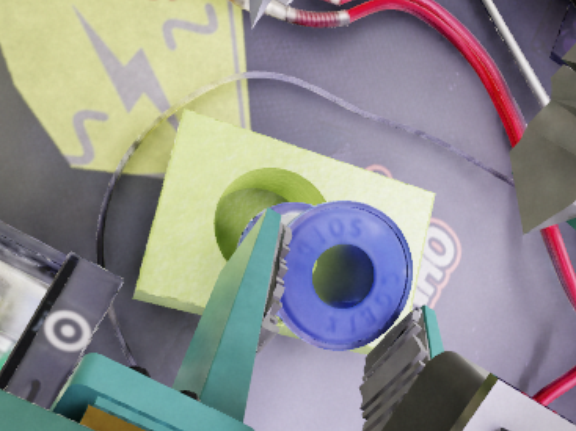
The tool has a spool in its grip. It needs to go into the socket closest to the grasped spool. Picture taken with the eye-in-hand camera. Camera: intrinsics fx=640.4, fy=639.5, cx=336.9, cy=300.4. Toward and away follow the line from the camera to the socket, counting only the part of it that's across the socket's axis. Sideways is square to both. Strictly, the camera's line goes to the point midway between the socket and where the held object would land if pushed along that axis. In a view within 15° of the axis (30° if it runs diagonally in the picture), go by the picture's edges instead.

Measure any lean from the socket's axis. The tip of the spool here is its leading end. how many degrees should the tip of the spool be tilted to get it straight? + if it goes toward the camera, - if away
+7°
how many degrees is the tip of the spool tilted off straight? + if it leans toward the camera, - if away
-7°
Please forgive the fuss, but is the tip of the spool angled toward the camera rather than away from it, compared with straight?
No
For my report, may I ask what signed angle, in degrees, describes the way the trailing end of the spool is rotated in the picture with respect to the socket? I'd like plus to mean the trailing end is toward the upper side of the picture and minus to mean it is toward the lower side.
-10°
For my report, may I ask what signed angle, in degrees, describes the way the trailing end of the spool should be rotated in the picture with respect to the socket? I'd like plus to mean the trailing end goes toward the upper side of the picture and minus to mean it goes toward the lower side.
+10°
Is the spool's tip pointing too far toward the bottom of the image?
No
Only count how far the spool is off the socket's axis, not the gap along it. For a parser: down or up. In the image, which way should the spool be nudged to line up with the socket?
up
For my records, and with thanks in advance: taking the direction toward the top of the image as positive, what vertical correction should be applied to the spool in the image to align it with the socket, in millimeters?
+12.9 mm
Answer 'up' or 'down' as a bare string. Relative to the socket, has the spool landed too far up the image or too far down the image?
down
